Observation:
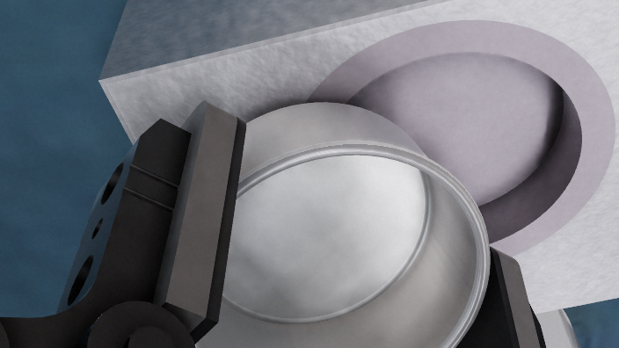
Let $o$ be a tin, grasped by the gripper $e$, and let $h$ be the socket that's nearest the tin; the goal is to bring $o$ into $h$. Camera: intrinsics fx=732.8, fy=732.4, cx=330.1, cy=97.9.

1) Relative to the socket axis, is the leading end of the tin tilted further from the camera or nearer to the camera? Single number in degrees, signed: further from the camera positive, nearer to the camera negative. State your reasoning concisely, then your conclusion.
If it were straight, the tin would be seen about 45° from end-on
It's seen about 33° from end-on
Its tail end leans 45 - 33 = 12° nearer to the camera, so its leading end points further from the camera
=> 12
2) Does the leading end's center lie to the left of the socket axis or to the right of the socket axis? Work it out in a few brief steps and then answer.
Leading end at [311, 219], socket at [449, 163]
Gap along the axis ≈ 8.8 mm
Pushed straight in, it lands at [309, 186]
Its miss has a component of 141.9 px to the left
Scale that way ≈ 5.27 px/mm
Offset = 141.9 / 5.27 = 26.9 mm
=> left
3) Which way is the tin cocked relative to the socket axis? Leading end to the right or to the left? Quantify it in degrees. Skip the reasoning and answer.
12° left
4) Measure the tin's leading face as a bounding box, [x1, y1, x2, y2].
[179, 99, 433, 325]
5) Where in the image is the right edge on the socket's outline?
[582, 143]
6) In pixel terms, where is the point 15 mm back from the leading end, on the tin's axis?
[328, 267]
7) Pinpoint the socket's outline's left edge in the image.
[320, 183]
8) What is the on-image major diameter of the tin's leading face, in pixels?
260
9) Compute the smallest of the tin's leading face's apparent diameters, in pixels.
218
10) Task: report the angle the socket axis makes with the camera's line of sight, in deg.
43
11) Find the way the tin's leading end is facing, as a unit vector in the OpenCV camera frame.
[-0.21, -0.37, 0.90]
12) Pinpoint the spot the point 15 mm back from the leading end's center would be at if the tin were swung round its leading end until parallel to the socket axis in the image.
[314, 284]
